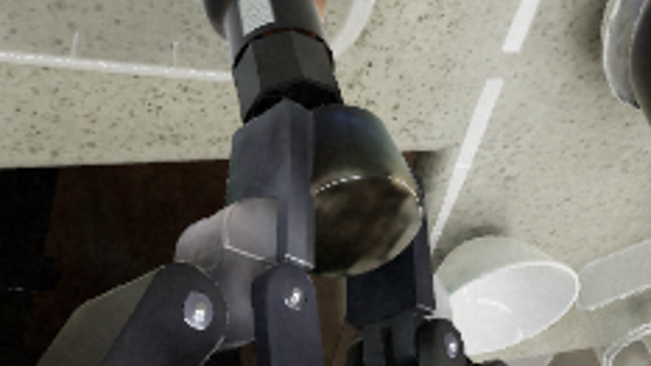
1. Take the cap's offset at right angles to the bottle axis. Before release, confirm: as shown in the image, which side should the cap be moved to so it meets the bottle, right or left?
Left

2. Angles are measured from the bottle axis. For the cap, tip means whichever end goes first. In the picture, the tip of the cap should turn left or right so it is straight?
right

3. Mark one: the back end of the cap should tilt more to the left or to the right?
left

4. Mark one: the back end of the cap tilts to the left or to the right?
right

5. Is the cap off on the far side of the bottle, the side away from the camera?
Yes

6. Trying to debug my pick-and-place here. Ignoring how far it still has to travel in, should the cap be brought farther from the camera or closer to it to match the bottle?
Closer

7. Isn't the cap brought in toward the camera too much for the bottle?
No
